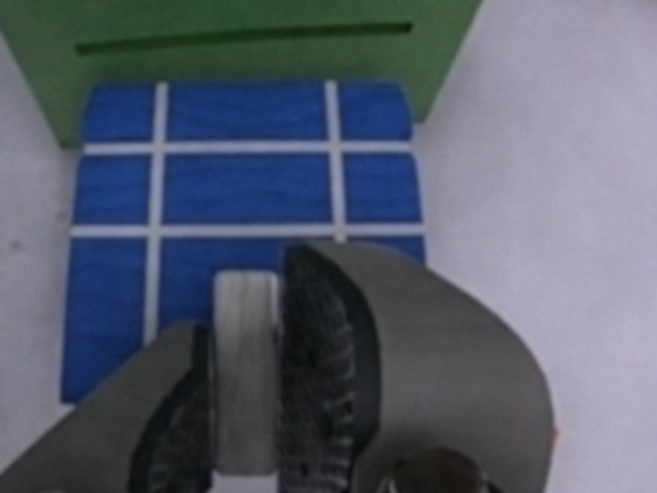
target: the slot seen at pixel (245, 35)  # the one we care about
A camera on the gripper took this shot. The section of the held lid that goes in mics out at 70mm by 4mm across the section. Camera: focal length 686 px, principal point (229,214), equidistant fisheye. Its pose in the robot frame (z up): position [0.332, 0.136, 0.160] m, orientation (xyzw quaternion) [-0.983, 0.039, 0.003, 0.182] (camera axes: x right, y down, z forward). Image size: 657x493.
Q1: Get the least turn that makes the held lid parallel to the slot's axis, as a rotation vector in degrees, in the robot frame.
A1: [0, 0, 5]
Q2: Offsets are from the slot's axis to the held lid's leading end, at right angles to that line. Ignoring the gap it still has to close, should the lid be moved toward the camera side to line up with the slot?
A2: Yes
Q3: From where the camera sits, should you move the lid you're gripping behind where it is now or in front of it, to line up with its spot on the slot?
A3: In front
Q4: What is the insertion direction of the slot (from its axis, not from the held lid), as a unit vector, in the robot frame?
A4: [0.00, 1.00, 0.00]
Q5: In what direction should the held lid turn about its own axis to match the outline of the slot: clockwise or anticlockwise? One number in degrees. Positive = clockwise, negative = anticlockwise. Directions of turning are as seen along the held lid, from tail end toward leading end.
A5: 1
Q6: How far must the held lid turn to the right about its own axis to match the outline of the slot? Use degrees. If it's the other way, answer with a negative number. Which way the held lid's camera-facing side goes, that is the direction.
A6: 1
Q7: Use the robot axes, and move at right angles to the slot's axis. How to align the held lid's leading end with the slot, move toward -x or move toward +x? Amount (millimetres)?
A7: +x, 0.3 mm
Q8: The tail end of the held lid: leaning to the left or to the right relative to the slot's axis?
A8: Left
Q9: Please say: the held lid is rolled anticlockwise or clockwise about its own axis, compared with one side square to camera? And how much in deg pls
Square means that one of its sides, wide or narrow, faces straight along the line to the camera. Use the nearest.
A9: 0 deg
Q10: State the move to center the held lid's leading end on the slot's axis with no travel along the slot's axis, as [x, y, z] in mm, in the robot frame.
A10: [0.3, 0.0, 11.5]
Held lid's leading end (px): (246,85)
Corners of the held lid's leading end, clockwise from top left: (91,84), (401,81), (398,91), (95,93)
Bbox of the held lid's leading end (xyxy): [91, 81, 401, 93]
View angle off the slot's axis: 54 deg
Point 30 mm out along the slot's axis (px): (259,167)
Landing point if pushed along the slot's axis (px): (244,66)
